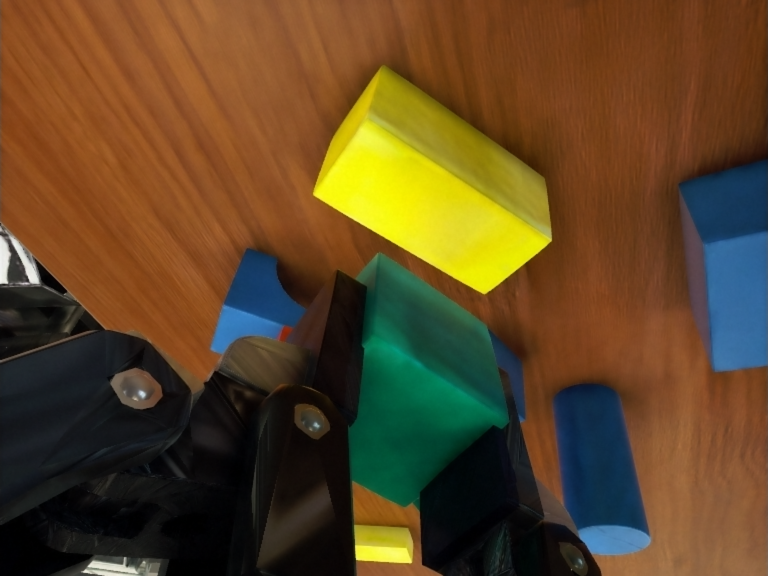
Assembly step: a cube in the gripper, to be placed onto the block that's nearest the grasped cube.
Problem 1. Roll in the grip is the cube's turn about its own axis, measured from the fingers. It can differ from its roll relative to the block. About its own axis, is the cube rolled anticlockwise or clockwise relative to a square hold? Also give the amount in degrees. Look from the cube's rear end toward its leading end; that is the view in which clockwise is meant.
Clockwise, 2 degrees
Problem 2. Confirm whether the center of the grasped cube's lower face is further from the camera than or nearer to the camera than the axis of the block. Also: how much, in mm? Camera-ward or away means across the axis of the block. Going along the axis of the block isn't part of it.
0 mm
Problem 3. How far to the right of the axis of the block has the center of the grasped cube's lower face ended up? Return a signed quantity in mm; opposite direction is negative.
-7
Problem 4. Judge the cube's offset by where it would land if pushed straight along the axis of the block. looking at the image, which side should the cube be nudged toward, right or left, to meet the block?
right
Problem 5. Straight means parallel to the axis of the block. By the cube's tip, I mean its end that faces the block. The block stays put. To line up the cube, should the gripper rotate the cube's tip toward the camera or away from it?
Rotate the tip 17° toward the camera.
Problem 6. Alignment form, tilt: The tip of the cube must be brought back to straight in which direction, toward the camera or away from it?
The tip must be brought back 17° toward the camera.
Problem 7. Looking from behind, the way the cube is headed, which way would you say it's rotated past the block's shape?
Clockwise.
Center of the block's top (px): x=433, y=218
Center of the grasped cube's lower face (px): x=393, y=333
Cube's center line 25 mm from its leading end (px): x=391, y=412
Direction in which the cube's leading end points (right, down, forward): [0.03, -0.50, 0.87]
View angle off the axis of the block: 39 degrees
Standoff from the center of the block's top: 40 mm
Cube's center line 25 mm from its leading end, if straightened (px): x=379, y=436
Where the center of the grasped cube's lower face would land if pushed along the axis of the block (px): x=408, y=217
